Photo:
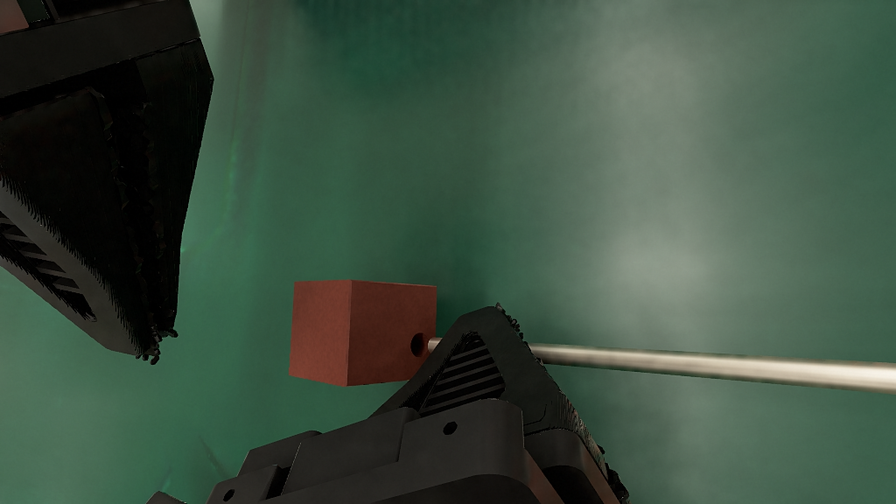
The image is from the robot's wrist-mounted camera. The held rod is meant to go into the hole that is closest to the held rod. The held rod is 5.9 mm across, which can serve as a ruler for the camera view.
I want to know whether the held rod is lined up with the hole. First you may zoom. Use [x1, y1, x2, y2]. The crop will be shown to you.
[370, 290, 470, 390]
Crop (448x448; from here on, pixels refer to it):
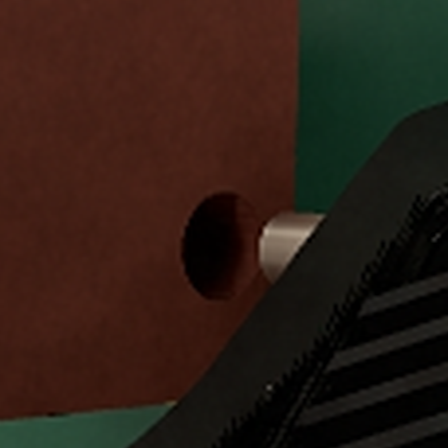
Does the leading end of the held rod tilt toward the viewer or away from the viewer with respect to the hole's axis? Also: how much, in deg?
toward, 1 deg
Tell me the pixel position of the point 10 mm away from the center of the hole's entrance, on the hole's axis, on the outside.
[310, 254]
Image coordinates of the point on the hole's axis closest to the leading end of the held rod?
[264, 250]
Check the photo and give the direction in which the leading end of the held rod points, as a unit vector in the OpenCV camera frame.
[-0.73, 0.07, 0.68]
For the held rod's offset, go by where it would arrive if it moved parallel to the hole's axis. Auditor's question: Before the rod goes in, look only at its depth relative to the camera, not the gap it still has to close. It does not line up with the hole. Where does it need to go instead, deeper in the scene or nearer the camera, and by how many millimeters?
Nearer the camera, 1.7 mm
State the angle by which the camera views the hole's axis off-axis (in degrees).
43 deg
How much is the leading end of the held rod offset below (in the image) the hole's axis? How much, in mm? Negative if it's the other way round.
-0.2
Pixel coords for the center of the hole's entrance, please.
[223, 246]
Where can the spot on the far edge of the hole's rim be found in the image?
[262, 250]
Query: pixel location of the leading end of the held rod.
[280, 249]
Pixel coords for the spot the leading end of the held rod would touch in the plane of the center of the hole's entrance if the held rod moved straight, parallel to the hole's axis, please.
[238, 245]
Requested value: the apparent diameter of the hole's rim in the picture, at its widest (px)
111 px
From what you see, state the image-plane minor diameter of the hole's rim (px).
80 px
